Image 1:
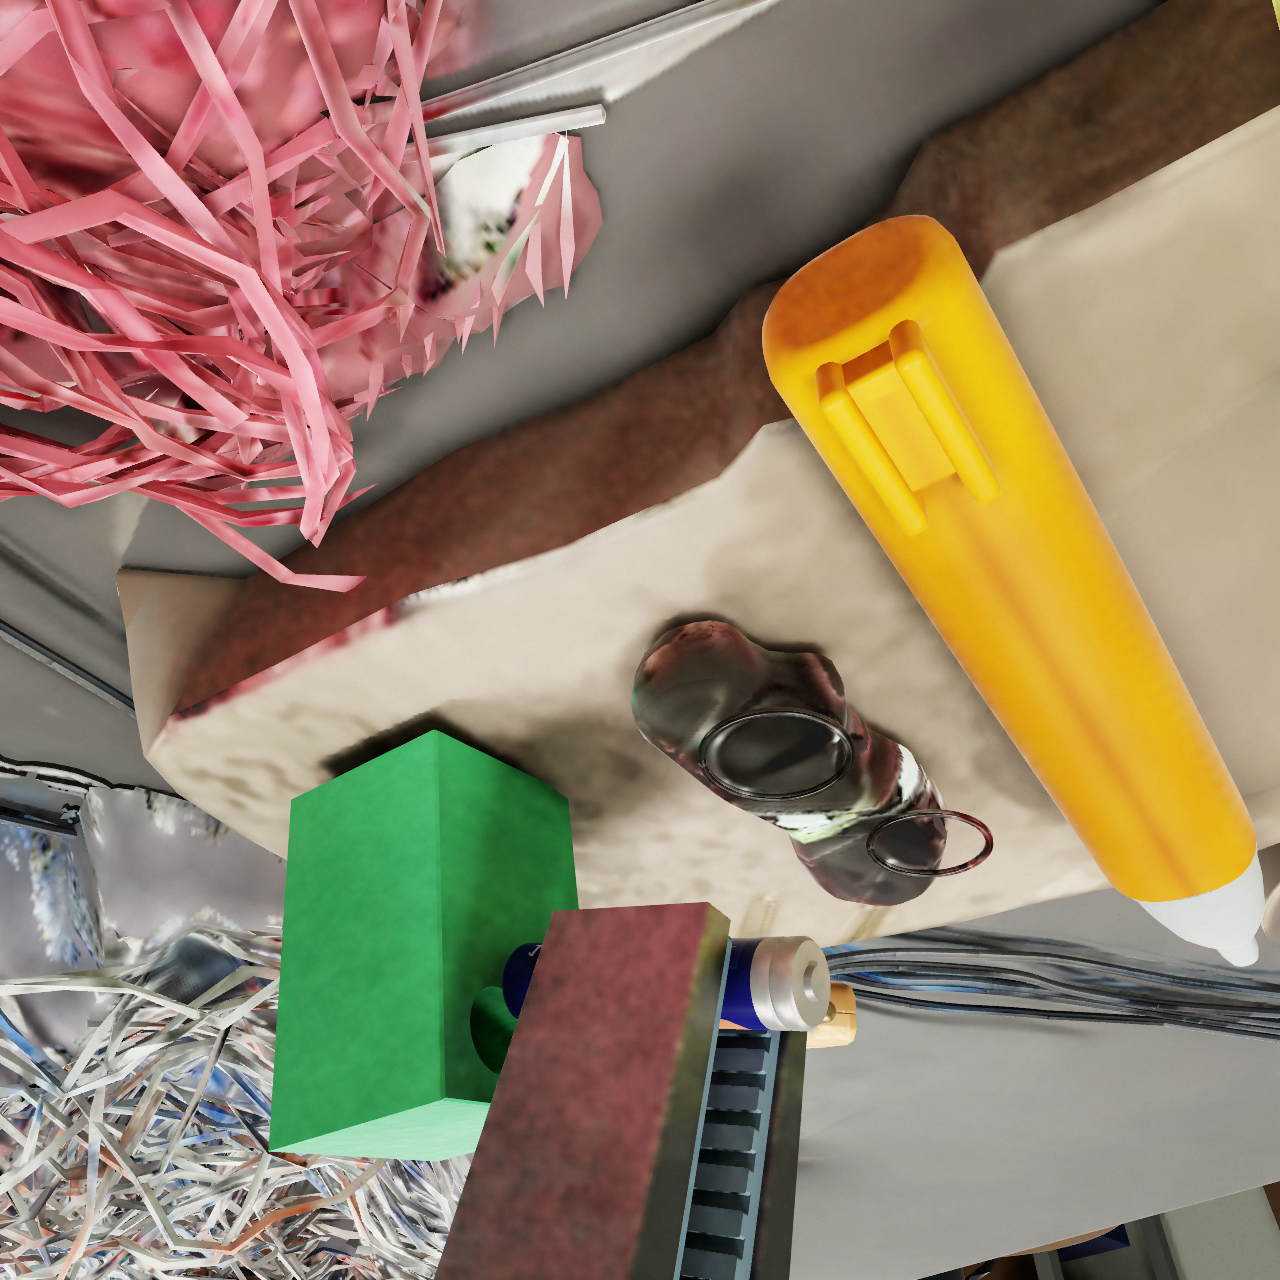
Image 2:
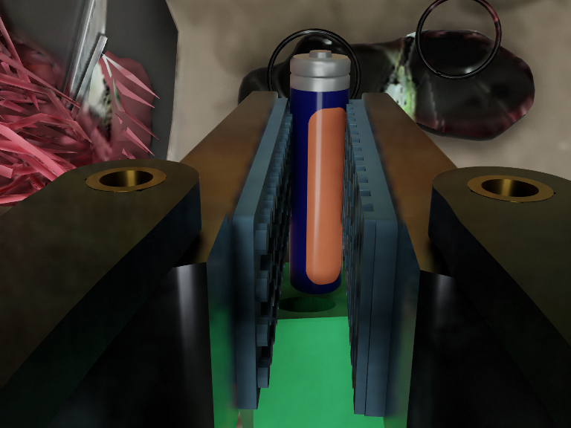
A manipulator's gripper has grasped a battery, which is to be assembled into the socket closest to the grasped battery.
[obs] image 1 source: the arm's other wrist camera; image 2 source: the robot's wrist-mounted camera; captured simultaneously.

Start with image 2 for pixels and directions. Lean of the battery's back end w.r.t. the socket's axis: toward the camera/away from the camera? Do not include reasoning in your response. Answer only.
toward

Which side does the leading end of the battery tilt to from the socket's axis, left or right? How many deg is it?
left, 1°

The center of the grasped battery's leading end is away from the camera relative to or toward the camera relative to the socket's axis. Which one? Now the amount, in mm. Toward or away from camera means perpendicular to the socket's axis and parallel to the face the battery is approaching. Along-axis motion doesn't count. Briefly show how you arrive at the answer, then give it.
Image 2: leading end at (315, 283), socket at (305, 304)
Image 1: leading end at (525, 982), socket at (498, 1029)
Let g be the gap along the axis, d the offset away from image 2's camera, and s the offset to the right in image 2
s ≈ 1.9 mm
In image 2 it looks 4.1 mm out along the axis: 0.97 g + 0.25 d = 4.1
In image 1 it looks -4.8 mm across the axis (down is positive): -0.88 d + 0.48 s = -4.8
Solving: g = 2.6 mm, d = 6.5 mm
Answer: away, 6.5 mm
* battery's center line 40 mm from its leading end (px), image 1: (784, 982)
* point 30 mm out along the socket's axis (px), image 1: (689, 968)
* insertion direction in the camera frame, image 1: [-0.82, 0.40, 0.41]
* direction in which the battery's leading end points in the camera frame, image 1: [-0.80, 0.18, 0.56]
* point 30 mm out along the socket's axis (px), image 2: (305, 142)
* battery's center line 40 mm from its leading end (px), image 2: (319, 77)
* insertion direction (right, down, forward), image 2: [0.00, 0.99, 0.11]
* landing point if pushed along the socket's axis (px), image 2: (315, 295)
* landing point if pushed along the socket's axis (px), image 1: (511, 987)

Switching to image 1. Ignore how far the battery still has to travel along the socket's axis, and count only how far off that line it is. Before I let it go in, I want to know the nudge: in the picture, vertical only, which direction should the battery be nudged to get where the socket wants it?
Down

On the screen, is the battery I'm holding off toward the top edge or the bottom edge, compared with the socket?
top
